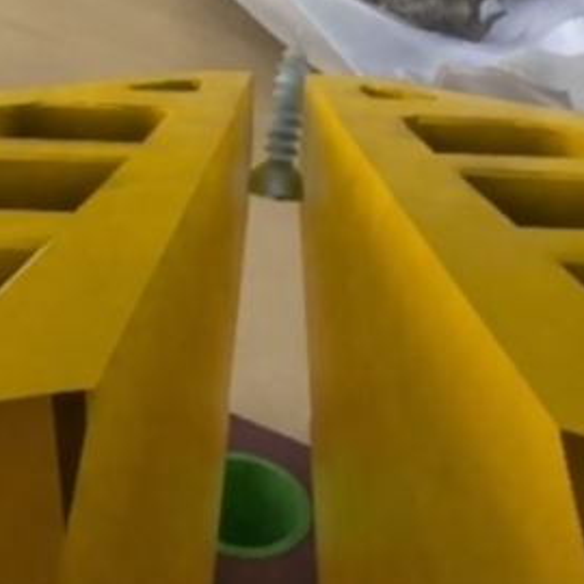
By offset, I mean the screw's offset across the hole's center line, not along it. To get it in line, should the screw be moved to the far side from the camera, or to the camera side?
To the camera side, 4.9 mm.

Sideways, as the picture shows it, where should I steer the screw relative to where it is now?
Further right

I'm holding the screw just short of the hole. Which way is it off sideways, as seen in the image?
Left.
